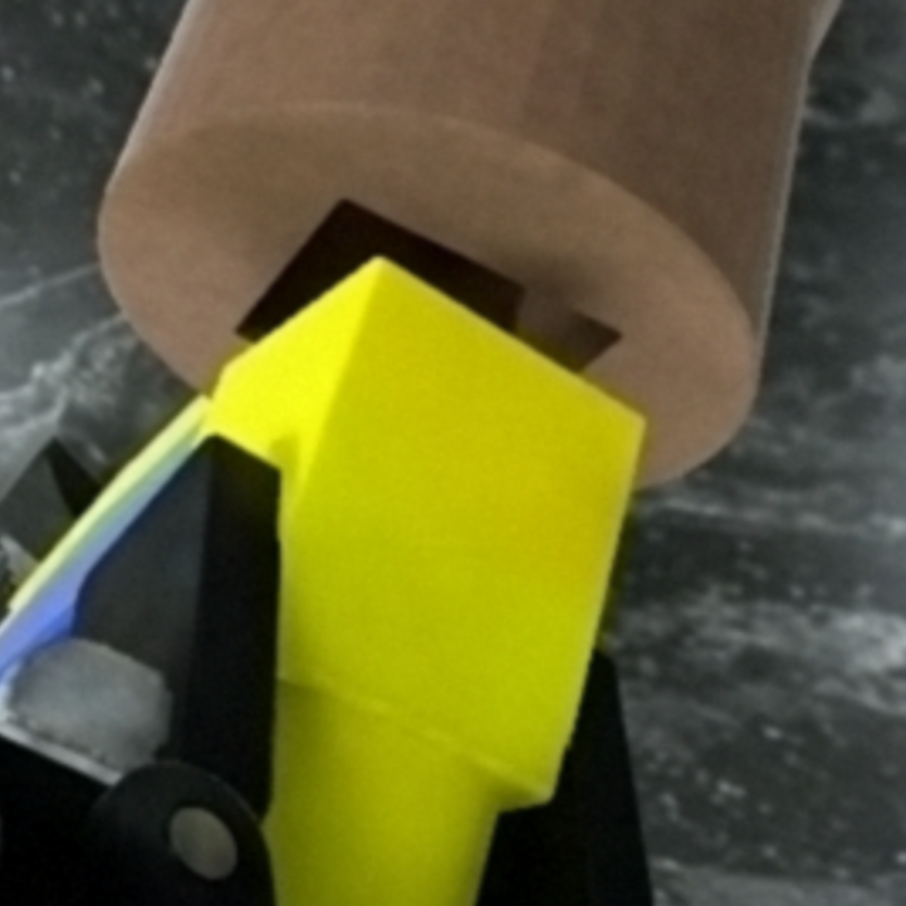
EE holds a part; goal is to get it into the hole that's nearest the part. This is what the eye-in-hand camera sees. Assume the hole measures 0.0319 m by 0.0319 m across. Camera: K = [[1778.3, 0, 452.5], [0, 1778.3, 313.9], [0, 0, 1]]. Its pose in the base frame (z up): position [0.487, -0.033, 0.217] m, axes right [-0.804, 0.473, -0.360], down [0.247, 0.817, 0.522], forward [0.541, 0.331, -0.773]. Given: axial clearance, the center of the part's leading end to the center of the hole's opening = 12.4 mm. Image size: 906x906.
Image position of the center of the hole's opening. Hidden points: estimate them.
[419, 333]
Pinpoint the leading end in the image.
[428, 392]
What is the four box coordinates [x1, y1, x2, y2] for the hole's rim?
[231, 196, 625, 448]
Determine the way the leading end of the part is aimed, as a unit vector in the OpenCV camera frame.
[0.26, -0.80, 0.54]
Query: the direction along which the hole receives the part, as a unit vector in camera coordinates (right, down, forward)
[0.23, -0.81, 0.54]
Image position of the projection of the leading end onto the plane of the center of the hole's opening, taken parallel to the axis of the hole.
[457, 288]
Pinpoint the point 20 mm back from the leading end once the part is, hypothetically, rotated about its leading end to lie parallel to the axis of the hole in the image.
[375, 576]
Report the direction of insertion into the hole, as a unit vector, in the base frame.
[-0.09, -0.37, -0.92]
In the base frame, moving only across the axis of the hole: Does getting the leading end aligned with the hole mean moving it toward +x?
yes
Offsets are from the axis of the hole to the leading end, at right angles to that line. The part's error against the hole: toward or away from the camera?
Toward
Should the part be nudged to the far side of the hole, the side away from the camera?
Yes
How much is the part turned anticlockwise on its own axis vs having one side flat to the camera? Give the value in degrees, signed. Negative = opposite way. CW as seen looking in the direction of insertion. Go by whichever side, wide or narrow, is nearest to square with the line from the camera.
-24.3
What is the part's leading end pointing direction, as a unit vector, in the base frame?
[-0.11, -0.35, -0.93]
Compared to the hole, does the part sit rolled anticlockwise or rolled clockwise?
clockwise
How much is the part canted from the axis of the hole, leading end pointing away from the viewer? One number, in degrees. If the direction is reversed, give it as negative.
0.0
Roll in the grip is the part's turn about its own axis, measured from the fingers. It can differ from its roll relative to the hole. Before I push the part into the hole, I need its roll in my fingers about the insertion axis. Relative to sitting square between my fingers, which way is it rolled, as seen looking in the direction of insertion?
Counterclockwise
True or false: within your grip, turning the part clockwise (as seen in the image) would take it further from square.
False
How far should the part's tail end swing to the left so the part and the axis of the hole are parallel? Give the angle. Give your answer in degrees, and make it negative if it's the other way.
-1.6
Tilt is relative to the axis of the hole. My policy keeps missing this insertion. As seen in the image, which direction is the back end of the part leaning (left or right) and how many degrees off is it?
Left, 1.6 degrees
